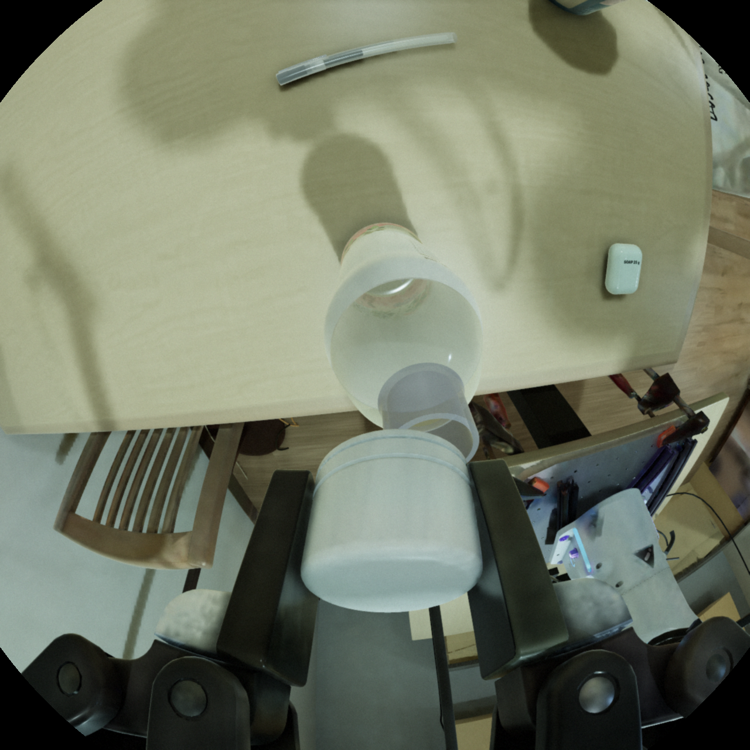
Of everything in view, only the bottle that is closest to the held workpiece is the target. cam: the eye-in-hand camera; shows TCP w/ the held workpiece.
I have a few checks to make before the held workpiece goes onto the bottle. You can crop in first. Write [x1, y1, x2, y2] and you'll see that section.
[220, 350, 540, 670]
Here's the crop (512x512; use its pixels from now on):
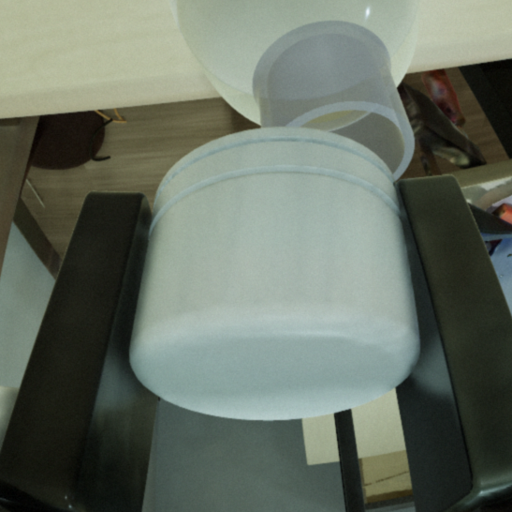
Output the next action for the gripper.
Swing the held workpiece's back end 3 deg right and 3 deg farther from the camera, pivoting on its leading end. Shift the held workpiece 10.3 mm right and 8.4 mm farther from the camera. Then guide it straight on.
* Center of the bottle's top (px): (340, 161)
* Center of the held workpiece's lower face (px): (276, 214)
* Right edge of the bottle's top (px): (415, 145)
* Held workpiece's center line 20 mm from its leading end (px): (280, 356)
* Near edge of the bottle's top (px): (333, 103)
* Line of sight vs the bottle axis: 48 deg
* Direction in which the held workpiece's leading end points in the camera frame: [0.02, -0.51, 0.86]
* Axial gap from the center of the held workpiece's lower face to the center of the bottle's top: 14.7 mm
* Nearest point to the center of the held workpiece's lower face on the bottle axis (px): (357, 235)
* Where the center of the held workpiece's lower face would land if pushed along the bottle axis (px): (268, 136)
